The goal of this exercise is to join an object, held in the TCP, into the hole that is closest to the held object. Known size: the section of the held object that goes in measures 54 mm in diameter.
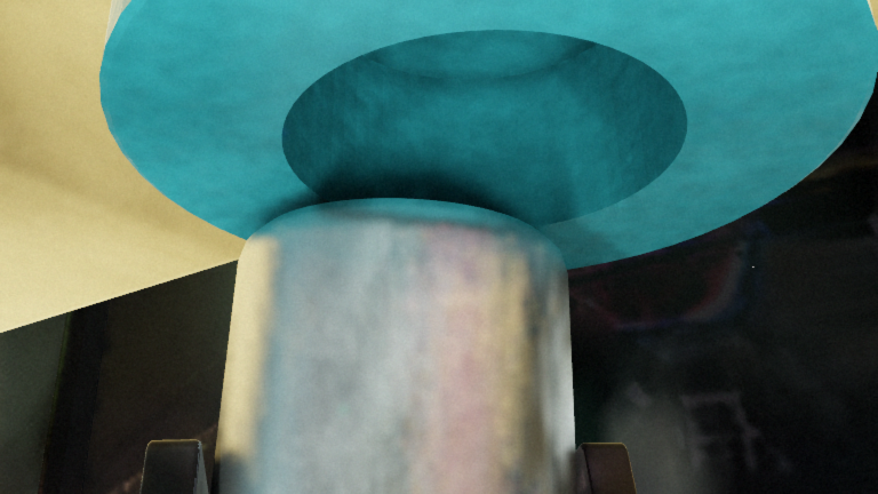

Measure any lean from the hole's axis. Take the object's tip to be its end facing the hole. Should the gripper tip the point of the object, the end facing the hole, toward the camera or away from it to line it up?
Away from it
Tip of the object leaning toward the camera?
Yes
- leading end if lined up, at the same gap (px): x=483, y=168
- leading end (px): x=405, y=245
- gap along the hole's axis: 2.5 mm
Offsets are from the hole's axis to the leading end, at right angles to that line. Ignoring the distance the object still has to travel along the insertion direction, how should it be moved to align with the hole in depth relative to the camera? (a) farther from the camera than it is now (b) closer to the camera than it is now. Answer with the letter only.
b
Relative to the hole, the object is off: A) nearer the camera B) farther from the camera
B
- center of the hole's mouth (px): x=482, y=152
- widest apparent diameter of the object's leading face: 297 px
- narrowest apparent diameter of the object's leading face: 92 px
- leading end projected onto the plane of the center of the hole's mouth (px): x=405, y=231
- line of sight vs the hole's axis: 61.1 degrees
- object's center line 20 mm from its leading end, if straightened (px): x=404, y=363
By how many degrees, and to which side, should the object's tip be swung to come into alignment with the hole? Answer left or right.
2.2 degrees, left
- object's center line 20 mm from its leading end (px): x=400, y=365
